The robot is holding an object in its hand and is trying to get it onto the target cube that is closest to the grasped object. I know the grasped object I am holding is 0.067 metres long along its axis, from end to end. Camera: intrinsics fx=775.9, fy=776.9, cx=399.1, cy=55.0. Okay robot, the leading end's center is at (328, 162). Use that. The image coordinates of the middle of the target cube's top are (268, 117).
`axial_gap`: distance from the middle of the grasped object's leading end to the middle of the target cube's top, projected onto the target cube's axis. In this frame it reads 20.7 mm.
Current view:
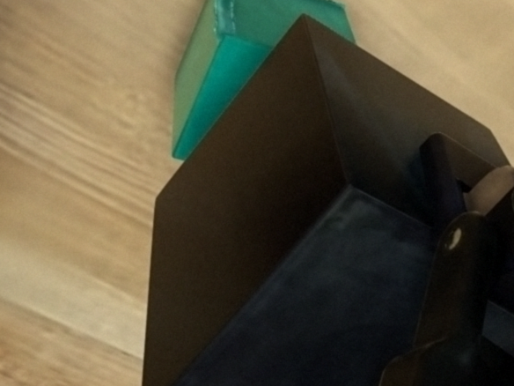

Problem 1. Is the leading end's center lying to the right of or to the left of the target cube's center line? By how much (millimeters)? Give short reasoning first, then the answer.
Leading end at (328, 162), target cube at (268, 117)
Gap along the axis ≈ 20.7 mm
Pushed straight on, it lands at (318, 118)
Its miss has a component of 48.6 px to the right
Scale that way ≈ 3.46 px/mm
Offset = 48.6 / 3.46 = 14.0 mm
=> Right, 14.0 mm
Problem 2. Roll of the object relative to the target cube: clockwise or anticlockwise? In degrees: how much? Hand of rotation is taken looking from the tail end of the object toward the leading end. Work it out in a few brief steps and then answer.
Across its leading end, its midline runs from (258, 244) to (404, 73)
Matched to the target cube, that would run from (282, 251) to (379, 62)
So it's rolled about 14° clockwise
=> Clockwise, 14°
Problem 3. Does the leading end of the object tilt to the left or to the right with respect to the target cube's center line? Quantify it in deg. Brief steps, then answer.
Leading end at (328, 162)
50 mm back along its center line: (360, 299)
If it were straight, that would be at (361, 303)
The difference has a component of 0.7 px to the left
At about 4.62 px/mm, that's 0.7 / 4.62 = 0.2 mm
Its tail end leans asin(0.2 / 50) = 0° that way
=> 0°
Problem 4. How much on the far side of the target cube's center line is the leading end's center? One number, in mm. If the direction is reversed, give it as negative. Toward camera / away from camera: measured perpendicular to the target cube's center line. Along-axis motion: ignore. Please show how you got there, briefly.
Leading end at (328, 162), target cube at (268, 117)
Gap along the axis ≈ 20.7 mm
Pushed straight on, it lands at (318, 118)
Its miss has a component of 11.2 px further from the camera
Scale that way ≈ 2.8 px/mm
Offset = 11.2 / 2.8 = 4.0 mm
=> 4.0
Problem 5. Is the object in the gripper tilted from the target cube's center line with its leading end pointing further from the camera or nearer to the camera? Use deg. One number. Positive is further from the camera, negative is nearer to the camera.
1
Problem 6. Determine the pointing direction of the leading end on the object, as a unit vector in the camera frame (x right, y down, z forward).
[-0.22, -0.48, 0.85]
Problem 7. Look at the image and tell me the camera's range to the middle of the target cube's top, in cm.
22.8 cm
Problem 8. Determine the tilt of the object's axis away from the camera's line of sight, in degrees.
38°
